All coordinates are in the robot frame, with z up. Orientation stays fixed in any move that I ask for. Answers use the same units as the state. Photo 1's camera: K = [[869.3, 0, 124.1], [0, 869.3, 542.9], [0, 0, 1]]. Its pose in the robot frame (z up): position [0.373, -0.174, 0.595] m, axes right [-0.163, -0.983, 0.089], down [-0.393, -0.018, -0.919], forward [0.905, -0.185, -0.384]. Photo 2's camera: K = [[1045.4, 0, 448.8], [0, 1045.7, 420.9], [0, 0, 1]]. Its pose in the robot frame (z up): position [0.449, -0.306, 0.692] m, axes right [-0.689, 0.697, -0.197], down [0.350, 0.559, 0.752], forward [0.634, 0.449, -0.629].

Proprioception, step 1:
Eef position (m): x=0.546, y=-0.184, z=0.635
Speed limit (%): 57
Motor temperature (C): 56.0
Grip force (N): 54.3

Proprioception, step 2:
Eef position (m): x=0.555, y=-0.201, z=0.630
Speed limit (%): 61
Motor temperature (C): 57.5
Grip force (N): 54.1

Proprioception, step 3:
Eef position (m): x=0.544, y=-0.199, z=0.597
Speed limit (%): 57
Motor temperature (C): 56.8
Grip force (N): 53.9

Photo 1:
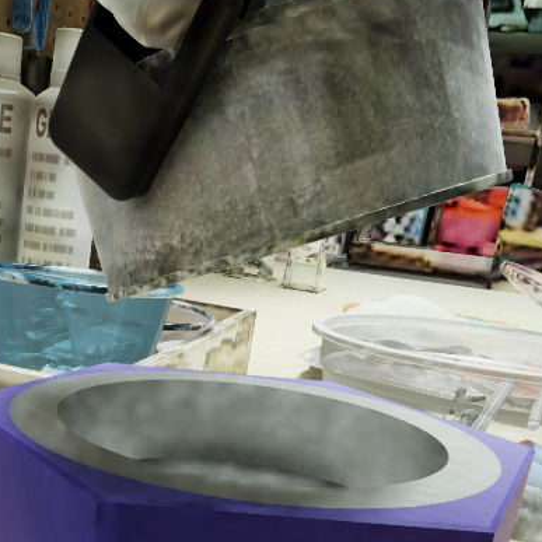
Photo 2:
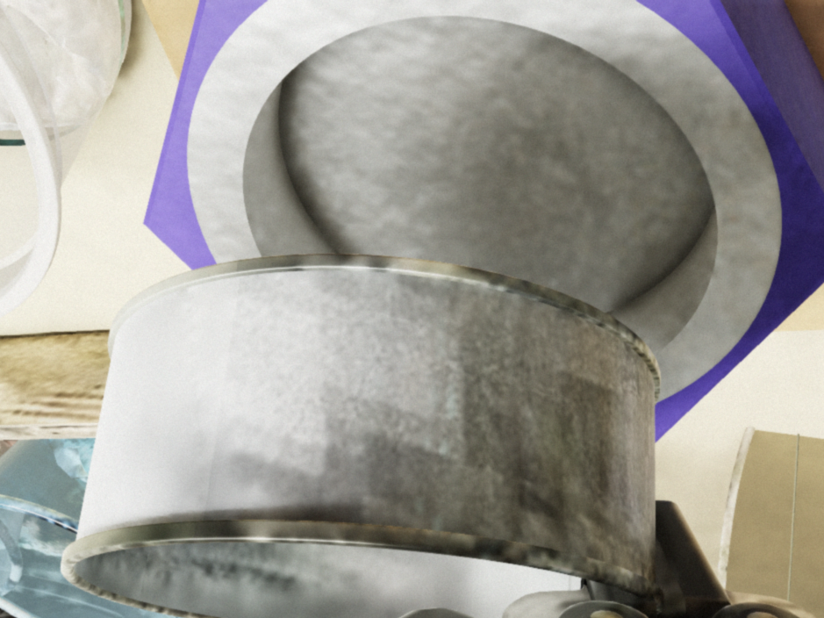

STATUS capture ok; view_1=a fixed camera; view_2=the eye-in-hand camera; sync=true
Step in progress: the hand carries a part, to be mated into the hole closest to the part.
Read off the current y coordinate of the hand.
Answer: -0.199 m
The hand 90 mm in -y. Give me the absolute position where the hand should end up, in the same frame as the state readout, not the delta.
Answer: x=0.544, y=-0.289, z=0.597
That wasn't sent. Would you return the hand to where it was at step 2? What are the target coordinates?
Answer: x=0.555, y=-0.201, z=0.630
